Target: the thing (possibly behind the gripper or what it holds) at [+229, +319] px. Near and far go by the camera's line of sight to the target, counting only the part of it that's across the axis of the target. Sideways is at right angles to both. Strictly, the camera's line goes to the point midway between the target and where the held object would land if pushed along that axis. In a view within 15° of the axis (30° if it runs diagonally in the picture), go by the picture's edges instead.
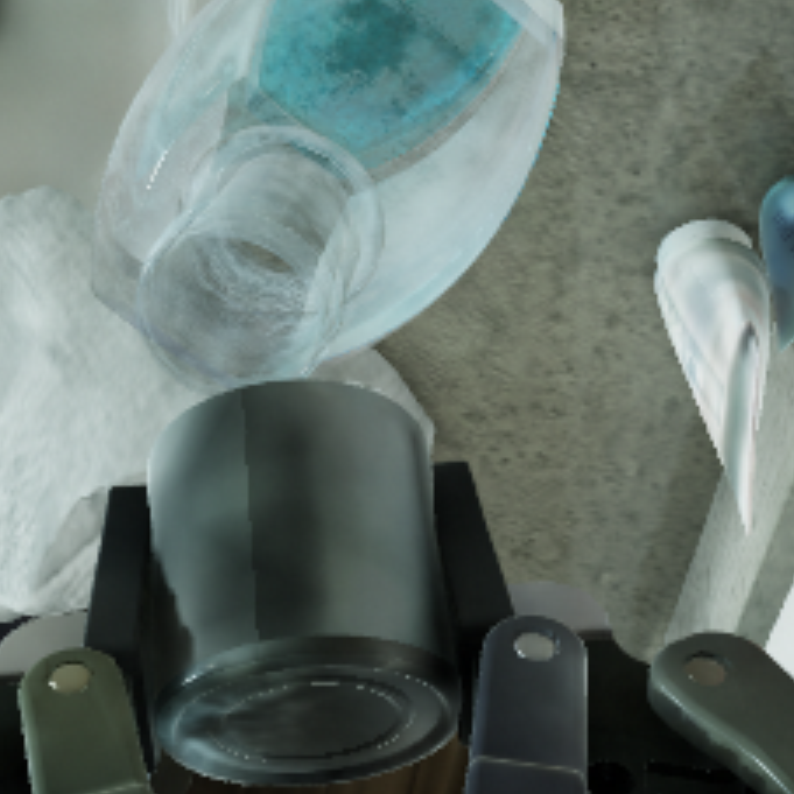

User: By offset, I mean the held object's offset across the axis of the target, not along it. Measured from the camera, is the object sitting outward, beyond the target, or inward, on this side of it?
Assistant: Outward
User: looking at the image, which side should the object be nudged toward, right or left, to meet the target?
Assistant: left
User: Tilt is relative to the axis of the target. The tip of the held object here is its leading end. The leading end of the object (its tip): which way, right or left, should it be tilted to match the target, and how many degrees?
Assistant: Right, 21°
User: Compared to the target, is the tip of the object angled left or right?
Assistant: Left.
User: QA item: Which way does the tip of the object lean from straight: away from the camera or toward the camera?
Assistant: The tip leans 15° toward the camera.
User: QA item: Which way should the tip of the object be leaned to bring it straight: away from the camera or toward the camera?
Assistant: The tip should be leaned 15° away from the camera.
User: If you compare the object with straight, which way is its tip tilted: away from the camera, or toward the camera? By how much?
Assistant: Toward the camera, 15 degrees
